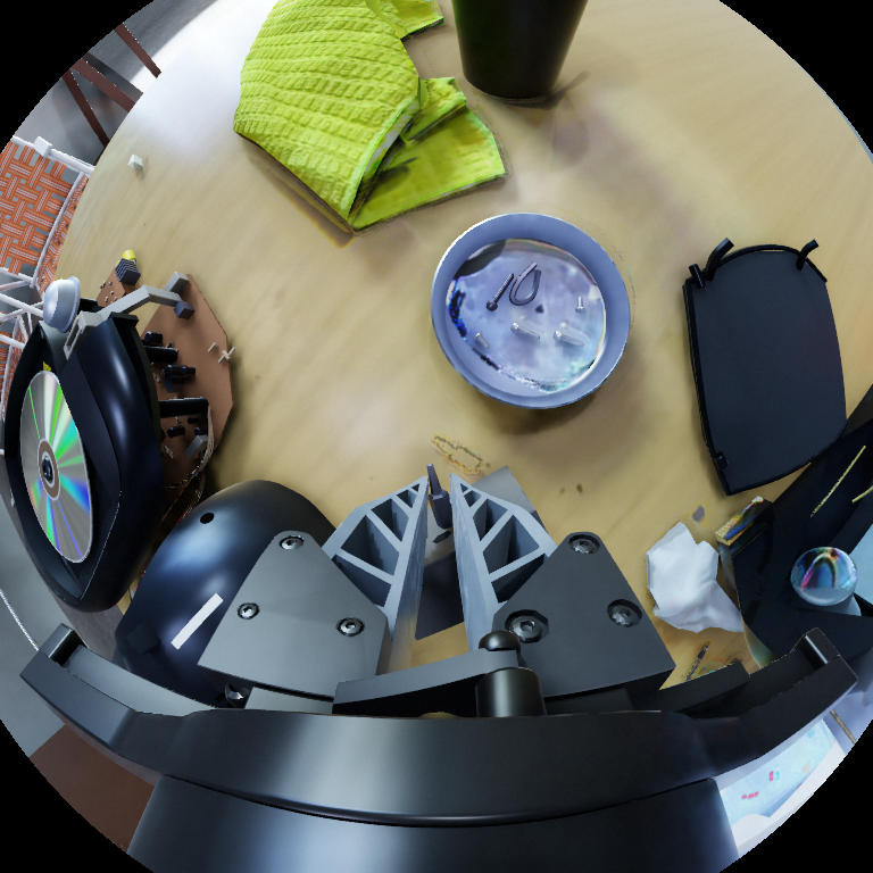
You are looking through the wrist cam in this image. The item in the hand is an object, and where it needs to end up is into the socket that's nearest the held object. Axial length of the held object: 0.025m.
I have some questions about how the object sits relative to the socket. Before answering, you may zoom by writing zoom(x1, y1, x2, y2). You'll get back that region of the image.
zoom(370, 410, 520, 560)
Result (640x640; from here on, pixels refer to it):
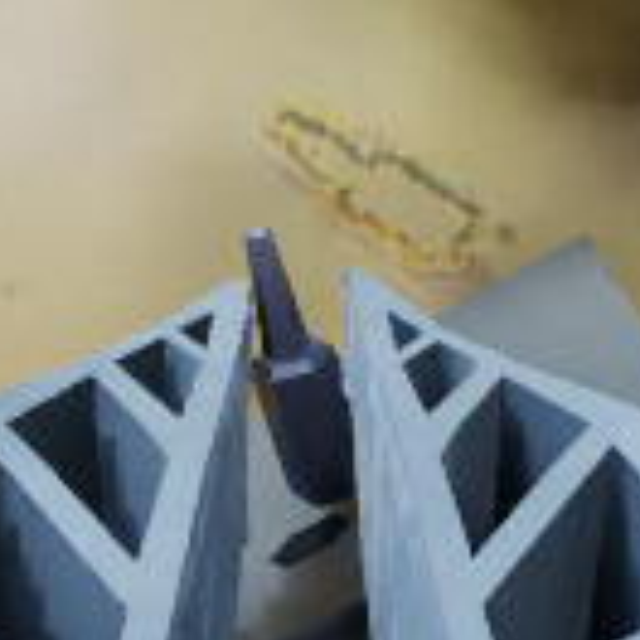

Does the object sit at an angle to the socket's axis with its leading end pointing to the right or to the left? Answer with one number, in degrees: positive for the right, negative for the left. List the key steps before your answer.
Leading end at (333, 487)
20 mm back along its center line: (266, 281)
If it were straight, that would be at (211, 286)
The difference has a component of 47.2 px to the right
At about 12.51 px/mm, that's 47.2 / 12.51 = 3.8 mm
Its rear end leans asin(3.8 / 20) = 11° that way, so its leading end points to the left
So: -11

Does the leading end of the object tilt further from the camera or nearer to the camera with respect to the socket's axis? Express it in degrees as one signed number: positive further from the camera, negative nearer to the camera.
16
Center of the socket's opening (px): (310, 540)
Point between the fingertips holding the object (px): (300, 368)
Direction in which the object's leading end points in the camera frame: [0.28, 0.91, 0.31]
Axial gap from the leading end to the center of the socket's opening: 2.4 mm
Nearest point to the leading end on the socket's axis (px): (295, 516)
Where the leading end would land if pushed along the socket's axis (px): (348, 511)
